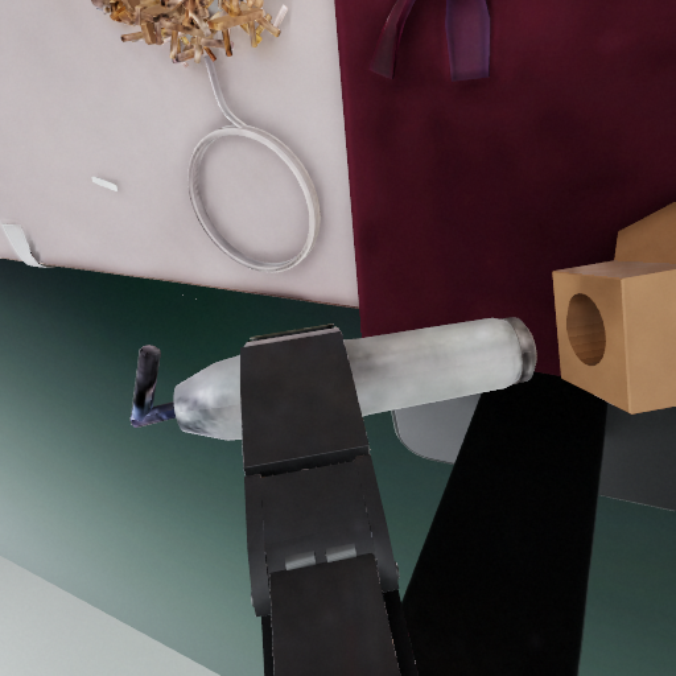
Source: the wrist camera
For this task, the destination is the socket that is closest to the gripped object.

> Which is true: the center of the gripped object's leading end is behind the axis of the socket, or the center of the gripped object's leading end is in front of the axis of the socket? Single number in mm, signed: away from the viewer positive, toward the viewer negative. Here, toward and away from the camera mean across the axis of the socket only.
2.0
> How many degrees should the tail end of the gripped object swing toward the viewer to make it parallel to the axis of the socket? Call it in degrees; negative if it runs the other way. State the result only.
-1
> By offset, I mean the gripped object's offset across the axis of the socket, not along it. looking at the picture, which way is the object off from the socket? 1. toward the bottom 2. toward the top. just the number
1
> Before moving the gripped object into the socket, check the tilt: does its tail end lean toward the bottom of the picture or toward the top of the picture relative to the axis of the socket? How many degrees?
0°
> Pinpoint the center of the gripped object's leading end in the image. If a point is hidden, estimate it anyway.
(526, 347)
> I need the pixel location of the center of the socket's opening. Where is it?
(584, 329)
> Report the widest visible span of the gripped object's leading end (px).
57 px
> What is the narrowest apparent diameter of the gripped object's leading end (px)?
23 px
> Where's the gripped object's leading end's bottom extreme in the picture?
(532, 376)
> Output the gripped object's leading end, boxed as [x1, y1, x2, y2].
[514, 319, 539, 375]
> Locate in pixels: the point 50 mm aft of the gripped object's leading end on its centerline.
(388, 372)
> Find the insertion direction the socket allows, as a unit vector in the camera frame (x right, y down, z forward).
[0.98, -0.17, 0.04]
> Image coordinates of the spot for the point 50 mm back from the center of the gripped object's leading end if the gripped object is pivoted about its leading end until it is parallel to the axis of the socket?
(388, 372)
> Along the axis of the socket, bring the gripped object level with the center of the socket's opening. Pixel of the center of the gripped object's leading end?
(583, 337)
